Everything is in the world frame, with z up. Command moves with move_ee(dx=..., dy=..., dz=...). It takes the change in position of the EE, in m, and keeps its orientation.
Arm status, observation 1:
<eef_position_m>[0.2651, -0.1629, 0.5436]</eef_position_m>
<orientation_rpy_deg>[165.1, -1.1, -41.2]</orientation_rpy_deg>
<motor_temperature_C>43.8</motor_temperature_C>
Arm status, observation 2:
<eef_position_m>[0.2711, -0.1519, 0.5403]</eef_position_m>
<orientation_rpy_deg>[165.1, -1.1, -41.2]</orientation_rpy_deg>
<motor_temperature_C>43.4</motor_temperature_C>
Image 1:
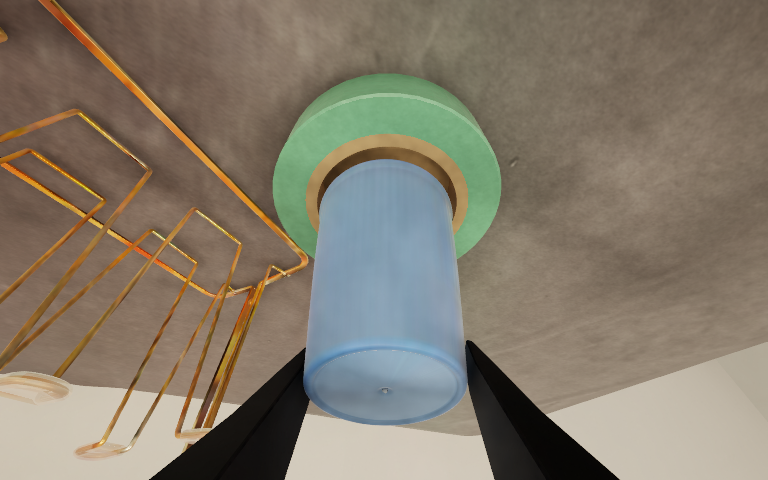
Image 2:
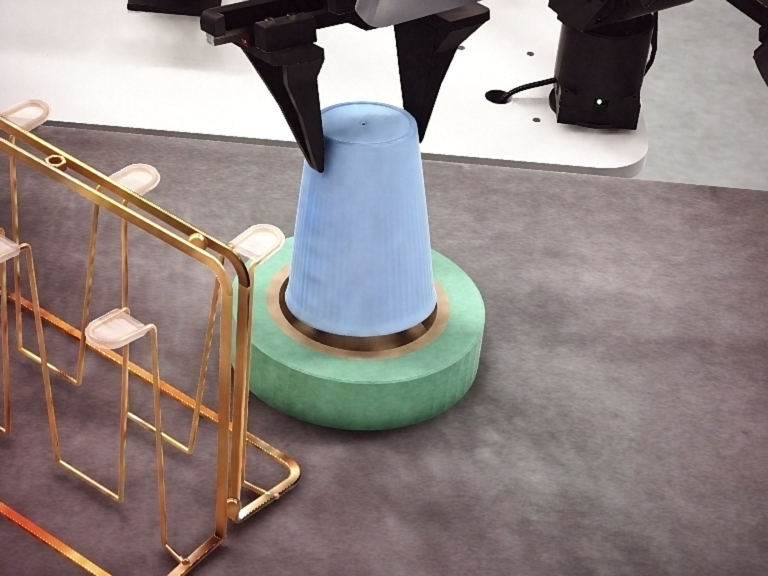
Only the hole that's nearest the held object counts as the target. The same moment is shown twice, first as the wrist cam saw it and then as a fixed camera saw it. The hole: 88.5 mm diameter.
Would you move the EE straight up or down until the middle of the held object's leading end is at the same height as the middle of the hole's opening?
move_ee(dx=0.0000, dy=0.0000, dz=-0.0059)

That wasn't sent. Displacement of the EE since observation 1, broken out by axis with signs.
[0.0060, 0.0110, -0.0033]

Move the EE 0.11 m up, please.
move_ee(dx=0.0000, dy=0.0000, dz=0.1100)
